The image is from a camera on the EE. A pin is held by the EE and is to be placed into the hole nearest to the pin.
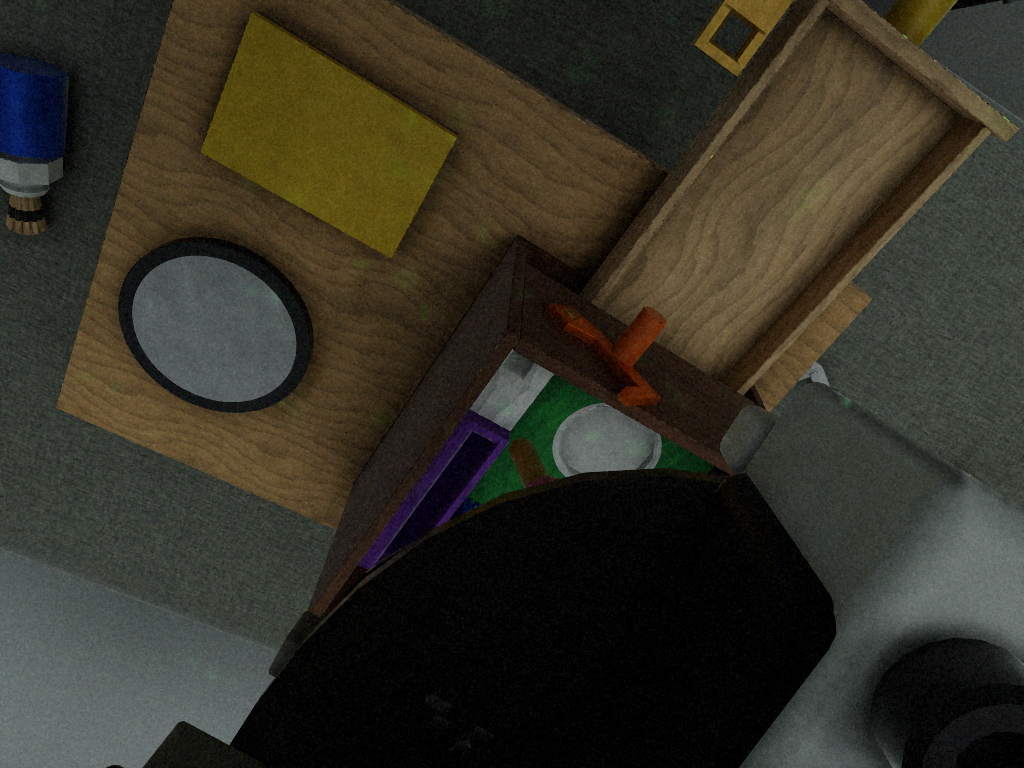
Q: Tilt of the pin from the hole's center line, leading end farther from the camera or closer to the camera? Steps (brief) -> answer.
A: Leading end at (518, 444)
20 mm back along its center line: (535, 479)
If it were straight, that would be at (515, 493)
The difference has a component of 13.0 px closer to the camera
At about 3.39 px/mm, that's 13.0 / 3.39 = 3.8 mm
Its rear end leans asin(3.8 / 20) = 11° that way, so its leading end points farther from the camera
Answer: Farther
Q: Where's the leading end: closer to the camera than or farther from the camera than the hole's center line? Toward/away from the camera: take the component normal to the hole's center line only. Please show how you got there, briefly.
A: Leading end at (518, 444), hole at (518, 363)
Gap along the axis ≈ 52.7 mm
Pushed straight in, it lands at (524, 348)
Its miss has a component of 15.4 px closer to the camera
Scale that way ≈ 2.75 px/mm
Offset = 15.4 / 2.75 = 5.6 mm
Answer: Closer
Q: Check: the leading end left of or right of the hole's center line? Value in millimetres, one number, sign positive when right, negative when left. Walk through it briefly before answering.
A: Leading end at (518, 444), hole at (518, 363)
Gap along the axis ≈ 52.7 mm
Pushed straight in, it lands at (524, 348)
Its miss has a component of 5.5 px right
Scale that way ≈ 3.13 px/mm
Offset = 5.5 / 3.13 = 1.8 mm
Answer: 1.8
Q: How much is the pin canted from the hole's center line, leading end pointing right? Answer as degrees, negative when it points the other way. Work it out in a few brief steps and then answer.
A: Leading end at (518, 444)
20 mm back along its center line: (535, 479)
If it were straight, that would be at (515, 493)
The difference has a component of 18.7 px right
At about 4.3 px/mm, that's 18.7 / 4.3 = 4.3 mm
Its rear end leans asin(4.3 / 20) = 12° that way, so its leading end points left
Answer: -12
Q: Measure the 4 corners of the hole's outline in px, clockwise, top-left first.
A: (513, 347), (535, 360), (521, 378), (500, 366)
